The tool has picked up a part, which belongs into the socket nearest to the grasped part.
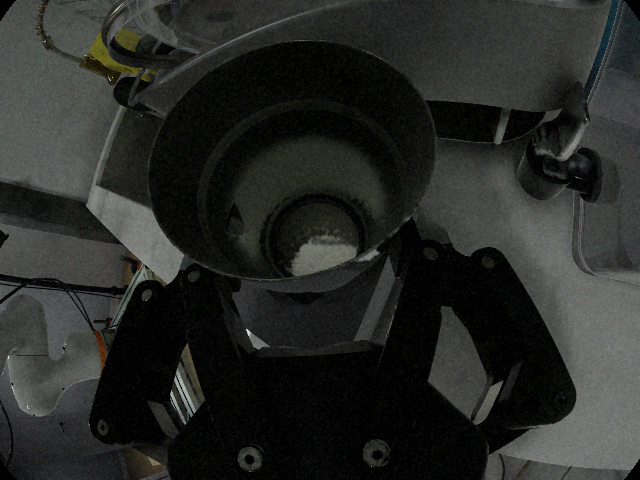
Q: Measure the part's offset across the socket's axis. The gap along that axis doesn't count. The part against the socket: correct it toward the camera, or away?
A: away
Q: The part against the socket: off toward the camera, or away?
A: toward the camera
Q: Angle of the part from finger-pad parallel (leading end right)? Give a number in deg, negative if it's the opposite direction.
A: 0
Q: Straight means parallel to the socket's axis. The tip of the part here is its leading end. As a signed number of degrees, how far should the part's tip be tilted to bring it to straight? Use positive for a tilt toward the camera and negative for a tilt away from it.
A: +22°
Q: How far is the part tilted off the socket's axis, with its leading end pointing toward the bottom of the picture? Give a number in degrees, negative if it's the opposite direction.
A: 12
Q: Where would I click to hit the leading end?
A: [317, 241]
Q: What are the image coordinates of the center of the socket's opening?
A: [294, 258]
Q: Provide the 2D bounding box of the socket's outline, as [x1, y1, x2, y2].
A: [258, 212, 336, 306]
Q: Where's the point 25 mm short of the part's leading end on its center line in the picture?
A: [312, 226]
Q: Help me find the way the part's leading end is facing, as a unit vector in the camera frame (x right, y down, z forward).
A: [0.08, 0.27, 0.96]
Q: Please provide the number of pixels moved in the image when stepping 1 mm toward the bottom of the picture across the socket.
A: 1.6
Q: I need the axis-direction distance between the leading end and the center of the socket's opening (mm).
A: 11.8
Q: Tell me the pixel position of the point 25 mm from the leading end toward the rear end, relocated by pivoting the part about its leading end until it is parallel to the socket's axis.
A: [291, 233]
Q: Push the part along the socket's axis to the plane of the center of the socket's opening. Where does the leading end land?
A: [327, 243]
